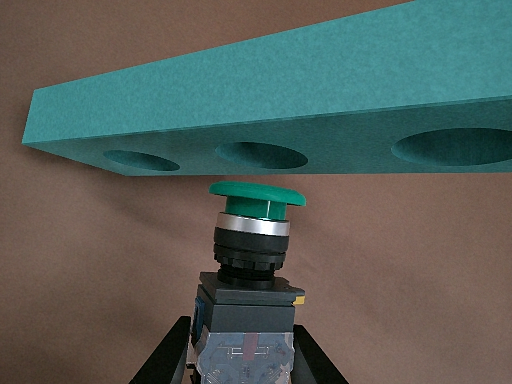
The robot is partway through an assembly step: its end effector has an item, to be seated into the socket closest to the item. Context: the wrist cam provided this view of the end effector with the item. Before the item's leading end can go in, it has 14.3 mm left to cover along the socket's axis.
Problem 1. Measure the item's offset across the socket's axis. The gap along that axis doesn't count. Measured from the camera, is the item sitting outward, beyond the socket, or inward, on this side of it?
Inward

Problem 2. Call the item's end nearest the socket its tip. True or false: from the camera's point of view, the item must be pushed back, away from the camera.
True

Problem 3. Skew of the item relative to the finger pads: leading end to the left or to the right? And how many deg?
Right, 1 degree

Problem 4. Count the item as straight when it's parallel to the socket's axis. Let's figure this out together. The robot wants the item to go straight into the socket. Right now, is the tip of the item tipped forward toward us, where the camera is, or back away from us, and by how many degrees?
Forward toward us, 7 degrees.

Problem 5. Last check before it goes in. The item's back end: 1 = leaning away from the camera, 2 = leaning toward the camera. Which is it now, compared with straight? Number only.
1

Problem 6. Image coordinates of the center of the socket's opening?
(261, 157)

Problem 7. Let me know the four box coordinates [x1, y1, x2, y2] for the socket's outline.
[215, 142, 307, 169]

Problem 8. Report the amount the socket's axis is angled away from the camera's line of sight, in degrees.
75 degrees

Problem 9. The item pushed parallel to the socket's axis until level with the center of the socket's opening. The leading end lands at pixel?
(262, 150)

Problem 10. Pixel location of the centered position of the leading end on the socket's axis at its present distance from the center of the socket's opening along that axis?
(257, 188)

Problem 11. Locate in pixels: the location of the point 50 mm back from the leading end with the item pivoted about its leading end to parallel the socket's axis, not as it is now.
(243, 313)
